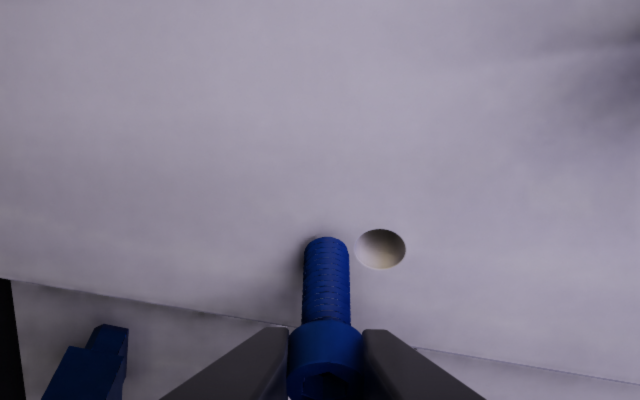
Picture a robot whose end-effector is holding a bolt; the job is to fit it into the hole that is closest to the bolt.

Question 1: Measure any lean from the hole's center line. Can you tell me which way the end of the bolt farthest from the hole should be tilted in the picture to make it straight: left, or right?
Left
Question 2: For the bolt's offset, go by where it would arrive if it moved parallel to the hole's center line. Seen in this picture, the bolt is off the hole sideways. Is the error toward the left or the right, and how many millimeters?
Toward the left, 9.5 mm
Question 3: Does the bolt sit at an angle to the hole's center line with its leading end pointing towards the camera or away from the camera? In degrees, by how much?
towards, 6.8°
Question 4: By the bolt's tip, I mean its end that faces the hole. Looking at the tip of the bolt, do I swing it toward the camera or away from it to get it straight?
Away
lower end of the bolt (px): [326, 253]
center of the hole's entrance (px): [379, 250]
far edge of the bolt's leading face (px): [325, 268]
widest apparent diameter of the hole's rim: 50 px
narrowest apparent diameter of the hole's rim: 39 px
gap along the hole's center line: 1.9 mm
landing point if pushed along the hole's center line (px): [327, 246]
